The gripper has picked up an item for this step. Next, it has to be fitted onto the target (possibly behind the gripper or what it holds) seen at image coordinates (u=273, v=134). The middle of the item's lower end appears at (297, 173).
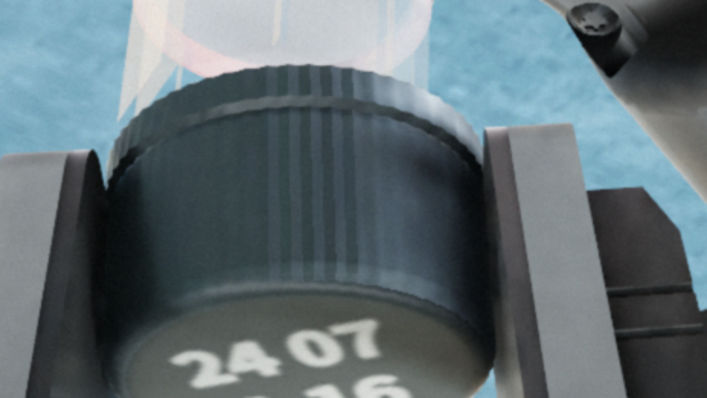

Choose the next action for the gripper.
Swing the item's tail end 3.6° to the left, pivoting on its leading end. Move the item 2.2 mm to the left. Then push it straight on.

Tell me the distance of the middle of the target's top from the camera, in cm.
15.2 cm

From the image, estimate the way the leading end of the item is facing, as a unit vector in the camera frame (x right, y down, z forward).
[-0.06, -0.82, 0.57]

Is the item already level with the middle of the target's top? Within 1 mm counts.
No

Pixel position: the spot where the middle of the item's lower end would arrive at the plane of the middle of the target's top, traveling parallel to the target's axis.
(300, 133)
